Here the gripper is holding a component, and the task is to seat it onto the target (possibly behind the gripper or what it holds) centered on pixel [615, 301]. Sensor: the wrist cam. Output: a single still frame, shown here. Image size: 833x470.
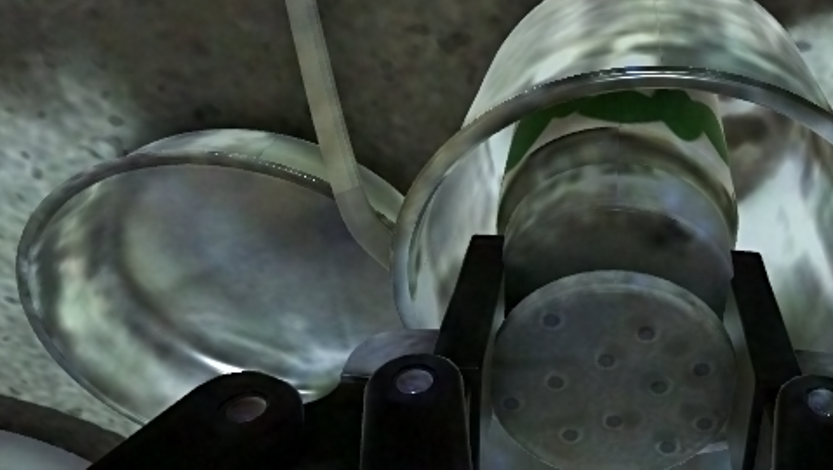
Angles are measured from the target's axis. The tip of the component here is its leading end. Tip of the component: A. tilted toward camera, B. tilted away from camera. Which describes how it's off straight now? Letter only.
B
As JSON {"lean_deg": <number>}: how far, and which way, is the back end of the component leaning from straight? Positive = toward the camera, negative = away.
{"lean_deg": 7}
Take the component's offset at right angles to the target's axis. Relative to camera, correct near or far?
Near
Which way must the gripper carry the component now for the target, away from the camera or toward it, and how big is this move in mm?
Toward the camera, 2.9 mm.
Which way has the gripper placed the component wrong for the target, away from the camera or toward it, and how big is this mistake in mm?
Away from the camera, 2.9 mm.
